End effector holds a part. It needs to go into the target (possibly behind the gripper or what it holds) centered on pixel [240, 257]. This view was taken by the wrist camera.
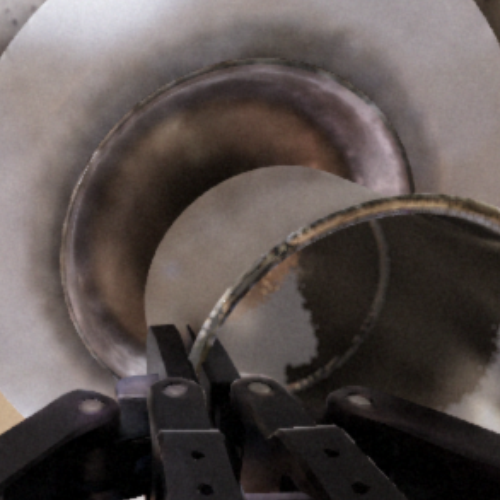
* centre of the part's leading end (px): [265, 291]
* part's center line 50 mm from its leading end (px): [325, 347]
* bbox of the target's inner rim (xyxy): [66, 67, 411, 407]
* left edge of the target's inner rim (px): [66, 261]
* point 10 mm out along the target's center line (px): [249, 265]
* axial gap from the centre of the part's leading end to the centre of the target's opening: 3.5 mm
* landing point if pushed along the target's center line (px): [261, 288]
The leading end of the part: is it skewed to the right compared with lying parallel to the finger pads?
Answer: no
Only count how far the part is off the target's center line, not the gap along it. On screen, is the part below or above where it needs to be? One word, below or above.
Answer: below
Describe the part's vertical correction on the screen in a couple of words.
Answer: Move it up
